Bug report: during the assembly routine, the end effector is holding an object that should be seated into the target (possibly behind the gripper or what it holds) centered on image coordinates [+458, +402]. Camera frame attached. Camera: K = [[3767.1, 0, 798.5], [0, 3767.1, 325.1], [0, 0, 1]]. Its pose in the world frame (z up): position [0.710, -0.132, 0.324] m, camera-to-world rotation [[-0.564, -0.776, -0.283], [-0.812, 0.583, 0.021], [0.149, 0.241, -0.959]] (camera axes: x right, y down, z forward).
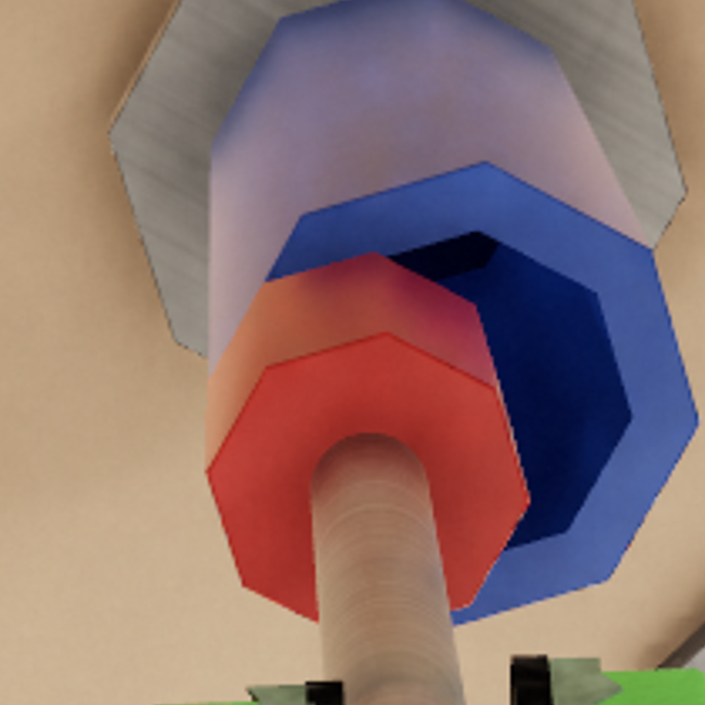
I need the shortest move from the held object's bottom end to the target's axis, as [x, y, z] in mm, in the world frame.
[-4.6, -4.8, 0.0]

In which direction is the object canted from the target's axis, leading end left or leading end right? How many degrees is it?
0°

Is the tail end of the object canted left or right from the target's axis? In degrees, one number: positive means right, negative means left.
0

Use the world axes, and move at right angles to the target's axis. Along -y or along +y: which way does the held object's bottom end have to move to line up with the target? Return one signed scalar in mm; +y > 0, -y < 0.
-4.8

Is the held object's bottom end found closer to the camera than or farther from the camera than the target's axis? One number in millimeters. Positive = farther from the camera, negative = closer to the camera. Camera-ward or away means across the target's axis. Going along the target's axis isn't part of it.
-2.0

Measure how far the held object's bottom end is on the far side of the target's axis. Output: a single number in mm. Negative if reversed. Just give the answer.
-2.0

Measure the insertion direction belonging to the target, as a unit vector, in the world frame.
[0.00, 0.00, -1.00]

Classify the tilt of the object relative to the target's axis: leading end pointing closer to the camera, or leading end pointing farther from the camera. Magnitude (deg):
0°

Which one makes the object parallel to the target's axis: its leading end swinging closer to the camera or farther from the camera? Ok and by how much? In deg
0°
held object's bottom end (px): (357, 395)
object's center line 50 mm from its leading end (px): (388, 649)
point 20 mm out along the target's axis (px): (478, 488)
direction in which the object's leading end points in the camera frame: [-0.14, -0.25, 0.96]
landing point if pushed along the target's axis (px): (357, 391)
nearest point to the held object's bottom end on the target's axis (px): (459, 405)
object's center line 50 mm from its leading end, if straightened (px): (392, 642)
